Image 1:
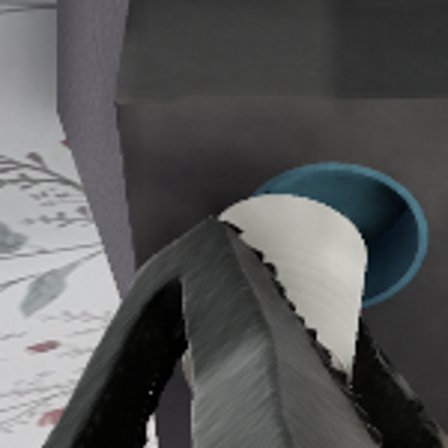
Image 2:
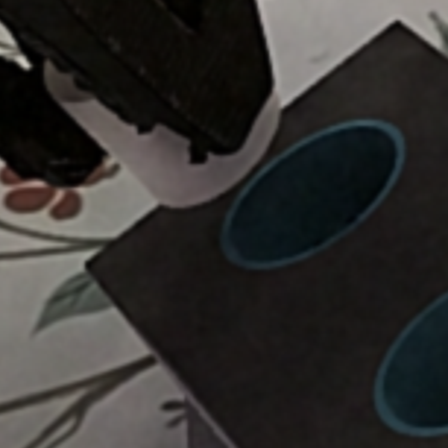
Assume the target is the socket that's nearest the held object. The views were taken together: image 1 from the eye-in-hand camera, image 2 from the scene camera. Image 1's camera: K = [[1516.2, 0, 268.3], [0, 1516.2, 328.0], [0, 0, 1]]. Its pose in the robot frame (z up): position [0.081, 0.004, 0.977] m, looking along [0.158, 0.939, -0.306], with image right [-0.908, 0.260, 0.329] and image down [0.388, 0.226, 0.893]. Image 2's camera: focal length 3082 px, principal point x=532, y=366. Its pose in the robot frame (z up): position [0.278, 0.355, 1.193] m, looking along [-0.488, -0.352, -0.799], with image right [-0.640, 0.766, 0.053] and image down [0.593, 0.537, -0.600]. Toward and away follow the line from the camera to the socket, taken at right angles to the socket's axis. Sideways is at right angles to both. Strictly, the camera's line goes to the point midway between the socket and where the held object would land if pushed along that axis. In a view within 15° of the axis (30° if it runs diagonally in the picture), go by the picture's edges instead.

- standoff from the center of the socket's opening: 10.1 mm
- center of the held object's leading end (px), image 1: x=287, y=250
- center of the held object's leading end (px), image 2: x=212, y=141
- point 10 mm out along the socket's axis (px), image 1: x=331, y=290
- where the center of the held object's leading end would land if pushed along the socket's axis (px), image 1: x=288, y=200
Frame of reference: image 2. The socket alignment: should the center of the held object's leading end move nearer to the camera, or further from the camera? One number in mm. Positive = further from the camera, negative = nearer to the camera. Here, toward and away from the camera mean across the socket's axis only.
-6.5
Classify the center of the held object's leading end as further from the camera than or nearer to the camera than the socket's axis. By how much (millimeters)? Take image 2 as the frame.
6.5 mm further
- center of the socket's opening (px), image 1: x=330, y=240
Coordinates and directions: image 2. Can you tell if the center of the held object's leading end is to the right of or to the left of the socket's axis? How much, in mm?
6.1 mm left
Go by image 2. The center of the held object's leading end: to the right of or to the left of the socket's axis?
left
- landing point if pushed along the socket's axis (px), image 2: x=256, y=201
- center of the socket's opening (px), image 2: x=312, y=193
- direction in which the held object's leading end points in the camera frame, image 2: [0.51, 0.55, 0.66]
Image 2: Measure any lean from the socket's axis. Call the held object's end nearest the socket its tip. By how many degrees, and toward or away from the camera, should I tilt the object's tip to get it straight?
8 degrees, toward the camera.
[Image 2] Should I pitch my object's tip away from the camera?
No.
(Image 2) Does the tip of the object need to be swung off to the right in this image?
No.
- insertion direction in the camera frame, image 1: [0.02, -0.68, 0.73]
